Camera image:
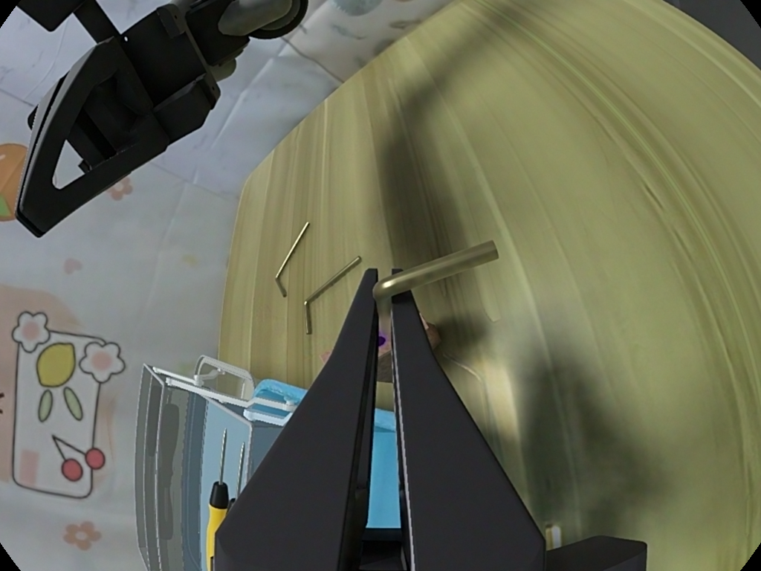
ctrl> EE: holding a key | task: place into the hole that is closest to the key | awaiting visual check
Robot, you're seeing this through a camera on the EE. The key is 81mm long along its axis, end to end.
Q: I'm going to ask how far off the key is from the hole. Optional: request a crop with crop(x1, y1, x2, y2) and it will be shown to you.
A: crop(330, 270, 430, 370)
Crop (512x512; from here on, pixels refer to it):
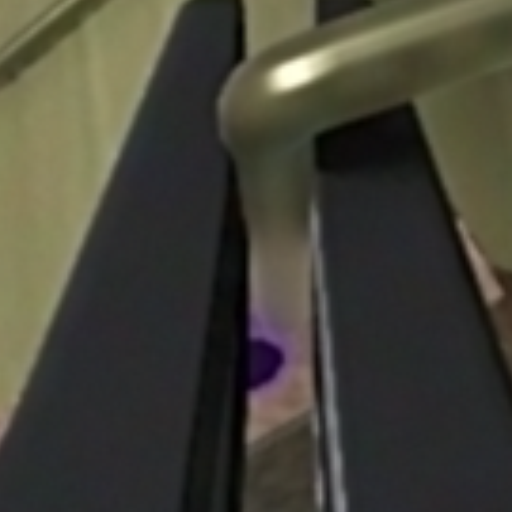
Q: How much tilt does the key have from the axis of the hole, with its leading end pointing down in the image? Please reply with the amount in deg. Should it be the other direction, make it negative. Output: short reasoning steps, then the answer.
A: Leading end at x=284, y=309
50 mm back along its center line: x=281, y=190
If it were straight, that would be at x=272, y=226
The difference has a component of 36.2 px up in the image
At about 17.37 px/mm, that's 36.2 / 17.37 = 2.1 mm
Its rear end leans asin(2.1 / 50) = 2° that way, so its leading end points down in the image
Answer: +2
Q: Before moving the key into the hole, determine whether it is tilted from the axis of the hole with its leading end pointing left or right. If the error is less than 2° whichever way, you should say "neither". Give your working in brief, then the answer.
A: Leading end at x=284, y=309
50 mm back along its center line: x=281, y=190
If it were straight, that would be at x=272, y=226
The difference has a component of 8.6 px right
At about 17.6 px/mm, that's 8.6 / 17.6 = 0.5 mm
Its rear end leans asin(0.5 / 50) = 1° that way, so its leading end points left
Answer: neither
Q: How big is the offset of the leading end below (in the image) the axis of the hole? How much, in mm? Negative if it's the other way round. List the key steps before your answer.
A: Leading end at x=284, y=309, hole at x=244, y=352
Gap along the axis ≈ 4.1 mm
Pushed straight in, it lands at x=285, y=313
Its miss has a component of 38.6 px up in the image
Scale that way ≈ 11.09 px/mm
Offset = 38.6 / 11.09 = 3.5 mm
Answer: -3.5
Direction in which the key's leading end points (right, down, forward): [0.02, 0.28, 0.96]
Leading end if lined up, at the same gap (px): x=242, y=349
